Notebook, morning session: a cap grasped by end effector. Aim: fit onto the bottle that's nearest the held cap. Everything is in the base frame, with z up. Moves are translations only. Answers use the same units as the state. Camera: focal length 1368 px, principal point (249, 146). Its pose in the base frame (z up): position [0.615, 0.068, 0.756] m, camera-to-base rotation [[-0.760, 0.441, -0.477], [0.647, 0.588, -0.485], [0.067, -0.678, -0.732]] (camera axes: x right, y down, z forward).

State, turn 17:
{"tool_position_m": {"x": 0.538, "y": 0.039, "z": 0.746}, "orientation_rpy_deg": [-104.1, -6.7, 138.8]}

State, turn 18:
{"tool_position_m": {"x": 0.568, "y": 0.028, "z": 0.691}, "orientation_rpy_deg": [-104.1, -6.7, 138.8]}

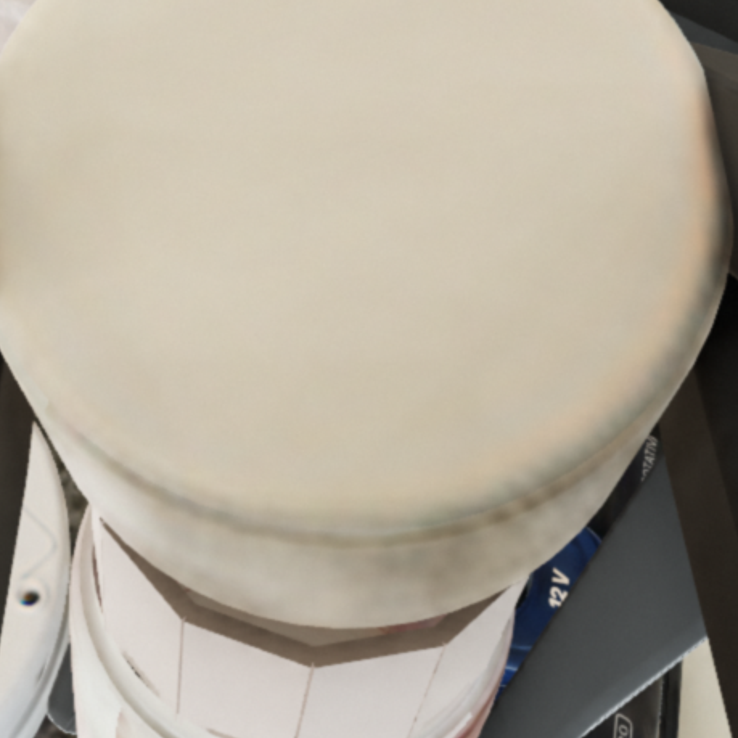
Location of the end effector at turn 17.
{"x": 0.538, "y": 0.039, "z": 0.746}
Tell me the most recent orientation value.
[-104.1, -6.7, 138.8]
